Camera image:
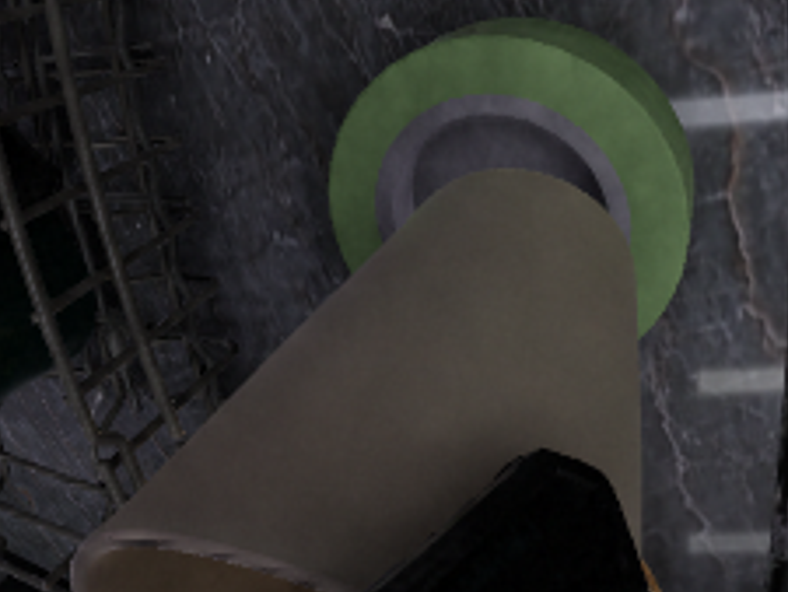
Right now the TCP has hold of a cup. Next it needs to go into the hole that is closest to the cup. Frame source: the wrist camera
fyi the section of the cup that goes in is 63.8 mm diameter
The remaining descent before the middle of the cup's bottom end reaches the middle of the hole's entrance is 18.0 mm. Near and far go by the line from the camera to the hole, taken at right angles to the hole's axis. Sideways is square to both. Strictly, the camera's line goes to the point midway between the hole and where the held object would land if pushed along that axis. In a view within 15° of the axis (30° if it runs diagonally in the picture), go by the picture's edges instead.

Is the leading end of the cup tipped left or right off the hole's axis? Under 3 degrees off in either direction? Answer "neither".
Left
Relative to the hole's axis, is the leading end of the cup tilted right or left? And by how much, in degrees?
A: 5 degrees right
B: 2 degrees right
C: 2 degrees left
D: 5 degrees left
D
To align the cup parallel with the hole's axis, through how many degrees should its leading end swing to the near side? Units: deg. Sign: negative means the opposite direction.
-5
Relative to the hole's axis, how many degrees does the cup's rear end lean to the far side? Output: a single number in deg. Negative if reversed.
5
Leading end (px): [520, 267]
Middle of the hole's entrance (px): [497, 223]
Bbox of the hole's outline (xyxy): [392, 114, 610, 321]
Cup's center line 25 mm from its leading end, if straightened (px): [493, 314]
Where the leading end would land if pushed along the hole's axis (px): [536, 239]
